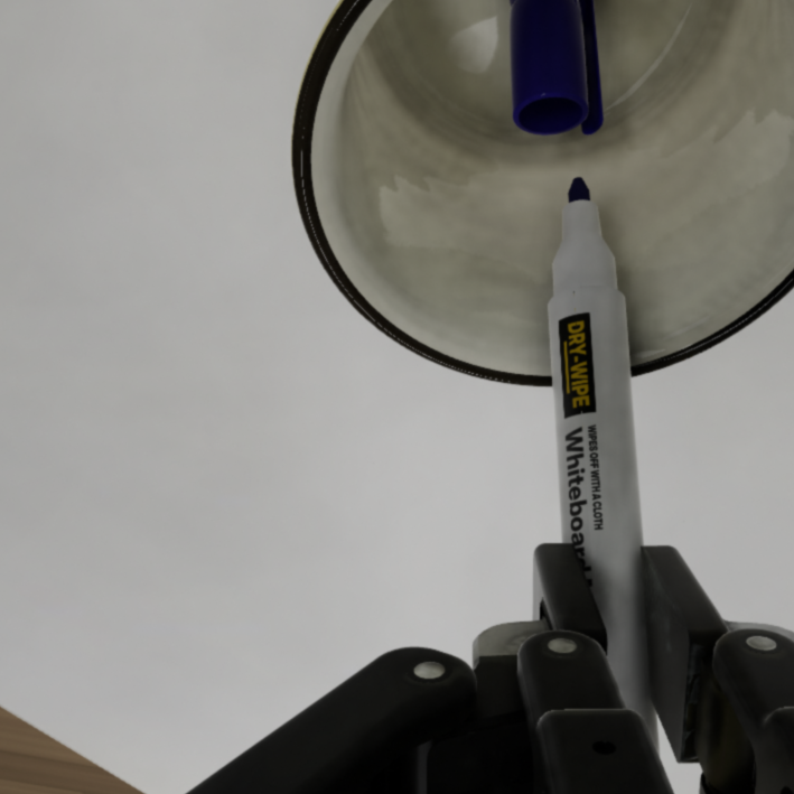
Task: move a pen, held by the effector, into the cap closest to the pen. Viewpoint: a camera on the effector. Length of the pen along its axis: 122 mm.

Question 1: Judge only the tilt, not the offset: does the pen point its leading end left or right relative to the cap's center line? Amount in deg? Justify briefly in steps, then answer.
Leading end at [577, 177]
50 mm back along its center line: [593, 405]
If it were straight, that would be at [591, 414]
The difference has a component of 2.2 px right
At about 5.21 px/mm, that's 2.2 / 5.21 = 0.4 mm
Its rear end leans asin(0.4 / 50) = 0° that way
=> 0 degrees
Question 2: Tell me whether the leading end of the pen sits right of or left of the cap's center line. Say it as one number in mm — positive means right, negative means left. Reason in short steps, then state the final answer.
Leading end at [577, 177], cap at [550, 115]
Gap along the axis ≈ 13.1 mm
Pushed straight in, it lands at [574, 118]
Its miss has a component of 23.8 px right
Scale that way ≈ 4.87 px/mm
Offset = 23.8 / 4.87 = 4.9 mm
=> 4.9
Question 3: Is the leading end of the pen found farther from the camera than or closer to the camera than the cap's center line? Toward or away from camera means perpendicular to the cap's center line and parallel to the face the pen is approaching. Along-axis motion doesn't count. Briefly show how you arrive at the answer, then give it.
Leading end at [577, 177], cap at [550, 115]
Gap along the axis ≈ 13.1 mm
Pushed straight in, it lands at [574, 118]
Its miss has a component of 6.0 px farther from the camera
Scale that way ≈ 2.61 px/mm
Offset = 6.0 / 2.61 = 2.3 mm
=> Farther
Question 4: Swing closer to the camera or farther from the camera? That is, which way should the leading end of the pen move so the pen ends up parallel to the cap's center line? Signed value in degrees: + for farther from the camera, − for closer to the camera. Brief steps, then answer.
If it were straight, the pen would be seen about 63° from end-on
It's seen about 56° from end-on
Its rear end leans 63 - 56 = 7° closer to the camera, so its leading end points farther from the camera
=> -7
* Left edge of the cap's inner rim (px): [518, 118]
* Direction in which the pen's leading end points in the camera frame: [-0.02, -0.96, 0.28]
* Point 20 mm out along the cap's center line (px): [555, 206]
